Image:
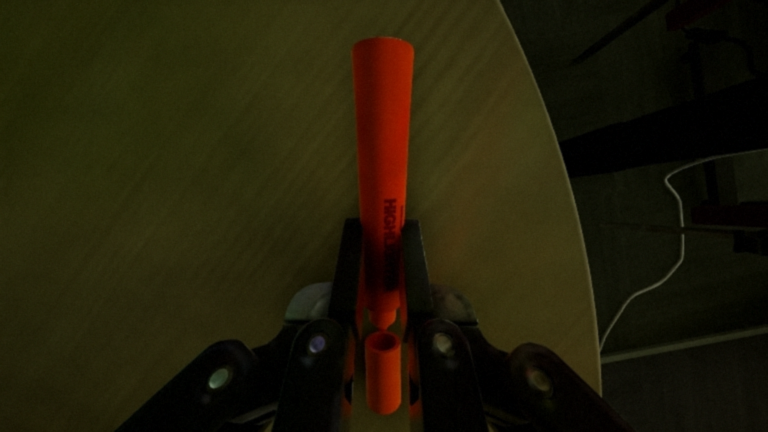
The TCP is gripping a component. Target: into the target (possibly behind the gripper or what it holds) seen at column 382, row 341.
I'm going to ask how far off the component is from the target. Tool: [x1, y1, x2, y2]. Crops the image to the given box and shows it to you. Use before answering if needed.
[320, 270, 430, 380]
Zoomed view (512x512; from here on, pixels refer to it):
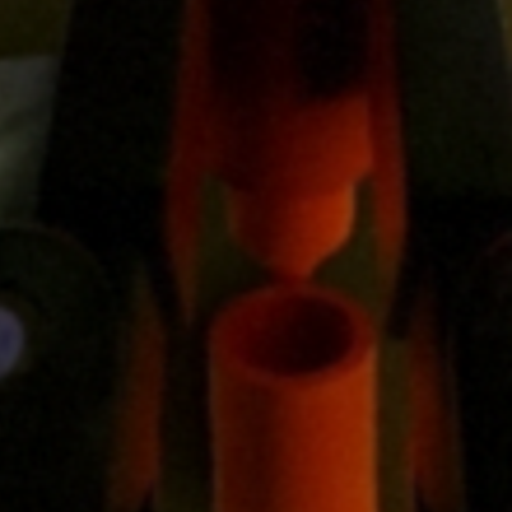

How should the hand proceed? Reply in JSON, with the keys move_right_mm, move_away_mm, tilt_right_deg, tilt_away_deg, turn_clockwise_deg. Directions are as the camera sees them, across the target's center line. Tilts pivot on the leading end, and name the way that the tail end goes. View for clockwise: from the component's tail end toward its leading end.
{"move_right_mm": 0.1, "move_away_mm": -0.4, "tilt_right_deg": -1, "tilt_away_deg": 15, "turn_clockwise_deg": 0}

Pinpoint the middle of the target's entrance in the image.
(291, 332)

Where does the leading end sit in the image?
(289, 290)

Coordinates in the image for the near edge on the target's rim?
(292, 375)

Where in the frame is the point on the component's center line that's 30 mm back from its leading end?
(289, 21)

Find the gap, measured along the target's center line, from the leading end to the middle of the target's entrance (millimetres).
4.0 mm

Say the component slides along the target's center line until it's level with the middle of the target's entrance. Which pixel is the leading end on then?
(290, 330)
